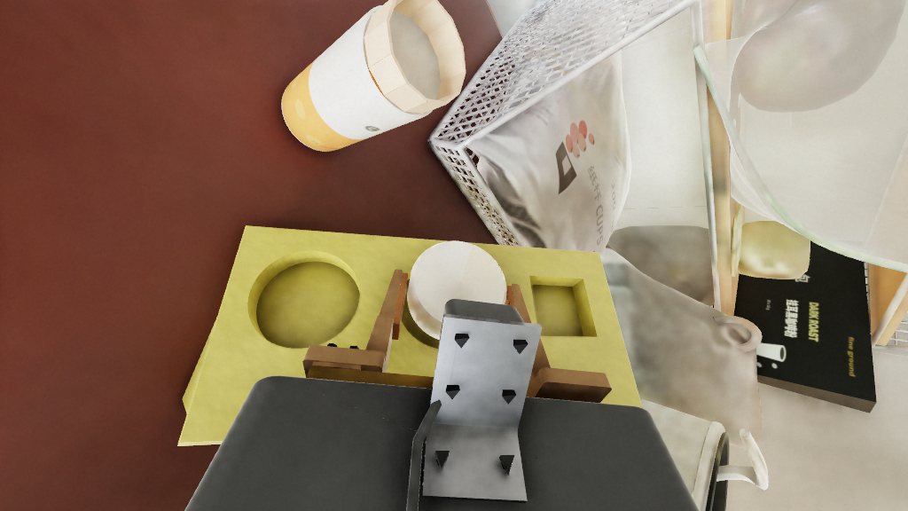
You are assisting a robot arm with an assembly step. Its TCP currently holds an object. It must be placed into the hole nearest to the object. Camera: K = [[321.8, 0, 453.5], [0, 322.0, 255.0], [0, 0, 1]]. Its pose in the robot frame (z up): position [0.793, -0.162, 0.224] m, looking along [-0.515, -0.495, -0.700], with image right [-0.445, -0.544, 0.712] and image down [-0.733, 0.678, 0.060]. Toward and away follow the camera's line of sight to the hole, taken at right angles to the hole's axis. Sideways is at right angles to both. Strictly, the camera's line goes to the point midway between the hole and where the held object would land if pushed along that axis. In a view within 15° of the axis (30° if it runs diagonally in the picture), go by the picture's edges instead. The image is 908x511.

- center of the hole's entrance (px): (444, 301)
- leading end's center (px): (452, 297)
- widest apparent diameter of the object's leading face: 90 px
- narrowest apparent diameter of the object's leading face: 83 px
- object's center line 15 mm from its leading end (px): (457, 287)
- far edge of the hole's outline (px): (465, 265)
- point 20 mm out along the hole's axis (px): (451, 288)
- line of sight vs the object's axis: 23°
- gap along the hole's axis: 8.7 mm
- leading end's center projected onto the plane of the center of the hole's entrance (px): (449, 302)
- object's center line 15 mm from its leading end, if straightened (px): (458, 287)
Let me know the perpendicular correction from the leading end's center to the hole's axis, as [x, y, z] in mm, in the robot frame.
[1.8, 1.1, -1.7]
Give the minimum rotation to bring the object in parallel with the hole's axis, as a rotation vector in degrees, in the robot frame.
[1, -1, -1]
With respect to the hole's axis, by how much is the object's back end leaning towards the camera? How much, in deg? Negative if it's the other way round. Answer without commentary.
1
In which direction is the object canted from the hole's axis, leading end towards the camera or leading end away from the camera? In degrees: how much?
away, 1°
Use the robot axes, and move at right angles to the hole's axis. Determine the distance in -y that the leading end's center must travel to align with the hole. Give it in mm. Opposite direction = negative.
-1.1
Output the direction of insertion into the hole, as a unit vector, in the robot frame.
[-0.69, 0.00, -0.73]
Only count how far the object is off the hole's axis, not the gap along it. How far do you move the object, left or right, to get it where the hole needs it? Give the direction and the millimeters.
2.6 mm left
